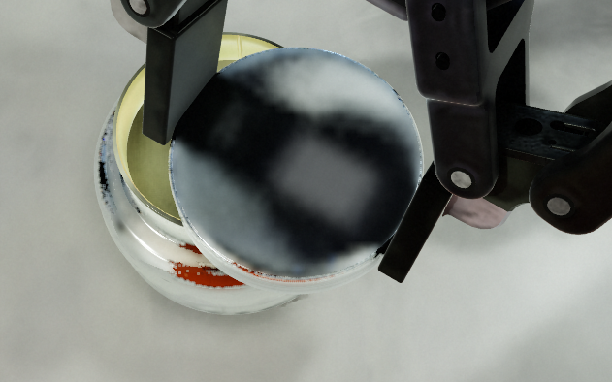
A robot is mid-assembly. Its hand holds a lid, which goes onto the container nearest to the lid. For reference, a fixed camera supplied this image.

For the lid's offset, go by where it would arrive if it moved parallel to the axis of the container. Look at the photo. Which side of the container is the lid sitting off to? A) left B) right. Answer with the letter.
B
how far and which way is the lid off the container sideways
18.1 mm right
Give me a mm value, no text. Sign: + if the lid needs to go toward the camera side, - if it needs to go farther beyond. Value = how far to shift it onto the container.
-15.8
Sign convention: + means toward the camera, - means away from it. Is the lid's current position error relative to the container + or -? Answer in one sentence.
The error is +.
